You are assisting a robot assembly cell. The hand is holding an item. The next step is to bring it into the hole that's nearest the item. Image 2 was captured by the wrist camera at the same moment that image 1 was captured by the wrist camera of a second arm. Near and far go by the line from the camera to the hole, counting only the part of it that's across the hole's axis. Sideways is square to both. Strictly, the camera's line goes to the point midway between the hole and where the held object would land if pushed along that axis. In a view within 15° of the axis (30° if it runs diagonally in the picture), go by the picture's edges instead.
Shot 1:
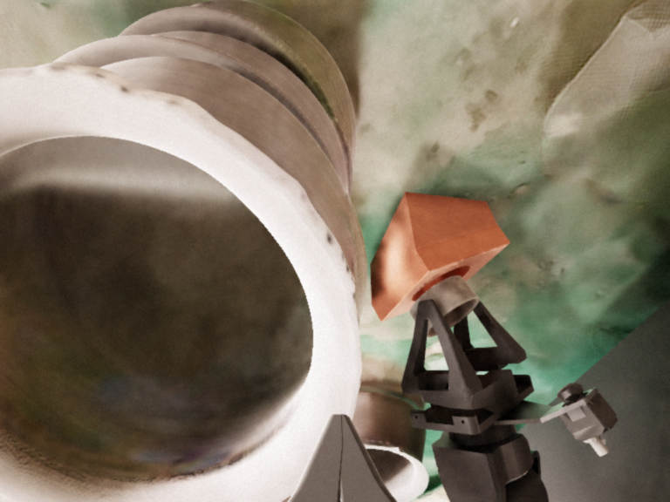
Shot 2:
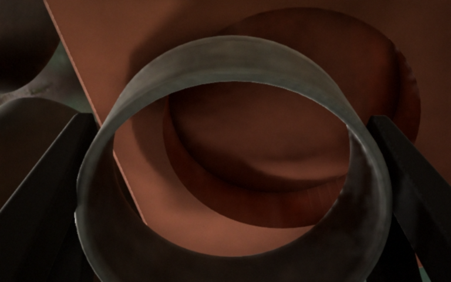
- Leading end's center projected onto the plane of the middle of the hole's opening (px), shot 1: [430, 287]
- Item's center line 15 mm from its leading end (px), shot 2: [232, 193]
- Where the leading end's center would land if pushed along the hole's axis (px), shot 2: [231, 139]
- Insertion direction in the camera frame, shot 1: [-0.44, -0.81, 0.39]
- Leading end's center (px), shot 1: [435, 295]
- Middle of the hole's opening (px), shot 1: [440, 284]
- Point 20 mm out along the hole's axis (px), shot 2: [301, 184]
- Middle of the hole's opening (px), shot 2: [290, 133]
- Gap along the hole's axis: 8.8 mm
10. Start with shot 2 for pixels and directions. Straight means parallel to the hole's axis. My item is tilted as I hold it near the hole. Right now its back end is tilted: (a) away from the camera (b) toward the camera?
b
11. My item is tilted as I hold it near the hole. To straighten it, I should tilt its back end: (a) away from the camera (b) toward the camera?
a
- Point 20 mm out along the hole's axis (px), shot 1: [452, 302]
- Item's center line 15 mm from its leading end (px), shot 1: [445, 308]
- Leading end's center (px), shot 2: [231, 159]
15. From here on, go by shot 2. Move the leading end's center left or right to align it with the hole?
Right
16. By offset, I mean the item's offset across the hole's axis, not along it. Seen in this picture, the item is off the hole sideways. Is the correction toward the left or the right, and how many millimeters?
Toward the right, 14.5 mm
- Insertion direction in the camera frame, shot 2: [0.00, -0.54, 0.84]
